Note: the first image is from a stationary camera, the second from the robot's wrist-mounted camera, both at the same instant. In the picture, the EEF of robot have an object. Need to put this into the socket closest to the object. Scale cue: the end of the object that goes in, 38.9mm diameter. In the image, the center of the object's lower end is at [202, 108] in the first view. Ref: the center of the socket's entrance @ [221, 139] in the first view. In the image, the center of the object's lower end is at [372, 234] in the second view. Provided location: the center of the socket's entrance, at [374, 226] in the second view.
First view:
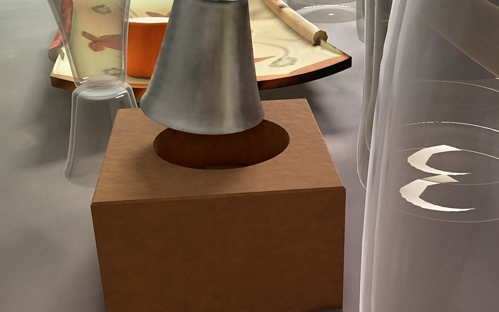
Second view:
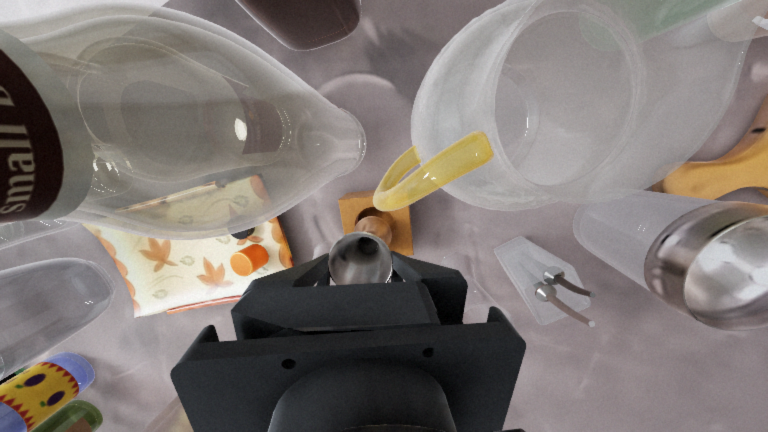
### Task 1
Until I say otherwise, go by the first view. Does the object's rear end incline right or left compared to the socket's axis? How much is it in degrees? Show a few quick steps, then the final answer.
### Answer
Leading end at [202, 108]
30 mm back along its center line: [210, 15]
If it were straight, that would be at [196, 13]
The difference has a component of 14.0 px right
At about 3.4 px/mm, that's 14.0 / 3.4 = 4.1 mm
Its rear end leans asin(4.1 / 30) = 8° that way, so its leading end points left
So: 8° right

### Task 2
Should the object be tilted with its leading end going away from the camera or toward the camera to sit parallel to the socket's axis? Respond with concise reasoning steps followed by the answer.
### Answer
Leading end at [202, 108]
30 mm back along its center line: [210, 15]
If it were straight, that would be at [196, 13]
The difference has a component of 1.3 px toward the camera
At about 0.77 px/mm, that's 1.3 / 0.77 = 1.7 mm
Its rear end leans asin(1.7 / 30) = 3° that way, so its leading end points away from the camera
So: Toward
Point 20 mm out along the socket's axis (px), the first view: [218, 79]
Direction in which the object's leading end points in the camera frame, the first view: [-0.11, 0.88, 0.46]
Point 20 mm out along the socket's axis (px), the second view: [372, 233]
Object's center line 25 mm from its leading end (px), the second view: [370, 240]
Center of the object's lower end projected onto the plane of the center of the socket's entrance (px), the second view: [373, 231]
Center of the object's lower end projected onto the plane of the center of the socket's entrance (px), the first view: [204, 138]

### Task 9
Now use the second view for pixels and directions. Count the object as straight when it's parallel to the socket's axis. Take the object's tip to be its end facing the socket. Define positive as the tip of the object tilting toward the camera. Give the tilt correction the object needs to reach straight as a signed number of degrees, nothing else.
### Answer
8
